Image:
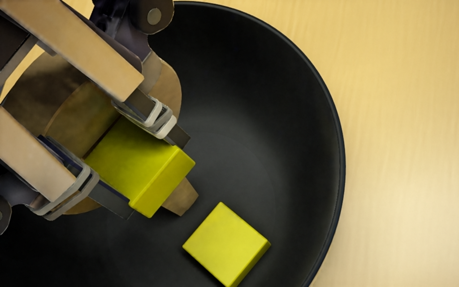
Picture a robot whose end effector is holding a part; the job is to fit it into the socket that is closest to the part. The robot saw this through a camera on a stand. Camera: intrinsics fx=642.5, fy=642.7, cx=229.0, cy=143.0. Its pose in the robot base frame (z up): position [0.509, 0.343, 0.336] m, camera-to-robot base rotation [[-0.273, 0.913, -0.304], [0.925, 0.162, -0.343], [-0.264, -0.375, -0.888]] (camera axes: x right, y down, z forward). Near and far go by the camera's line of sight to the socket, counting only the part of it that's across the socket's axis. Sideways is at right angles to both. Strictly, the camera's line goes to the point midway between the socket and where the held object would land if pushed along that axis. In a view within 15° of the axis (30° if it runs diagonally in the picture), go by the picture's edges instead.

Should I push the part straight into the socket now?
No. Tilt the part's back end 4.4° farther from the camera, pivoting on its leading end. Twist it 2.2° clockwise, as seen from its back end. Move the part 1.5 mm farther from the camera. Then push it straight in.
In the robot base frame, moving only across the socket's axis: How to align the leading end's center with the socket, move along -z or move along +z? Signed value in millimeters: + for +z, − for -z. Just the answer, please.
-1.5
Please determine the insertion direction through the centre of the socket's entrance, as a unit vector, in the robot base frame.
[-0.44, -0.90, 0.00]
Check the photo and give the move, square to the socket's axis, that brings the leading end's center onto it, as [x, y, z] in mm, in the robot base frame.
[-0.2, 0.1, -1.5]
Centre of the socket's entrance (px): [113, 139]
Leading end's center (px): [115, 141]
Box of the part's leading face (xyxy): [81, 106, 147, 175]
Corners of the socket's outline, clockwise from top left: [128, 104], [145, 121], [99, 173], [80, 159]
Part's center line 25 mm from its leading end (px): [156, 177]
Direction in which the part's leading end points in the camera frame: [-0.69, -0.52, 0.51]
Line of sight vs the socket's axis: 55.6°
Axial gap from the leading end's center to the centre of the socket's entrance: 2.2 mm
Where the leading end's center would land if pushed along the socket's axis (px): [111, 138]
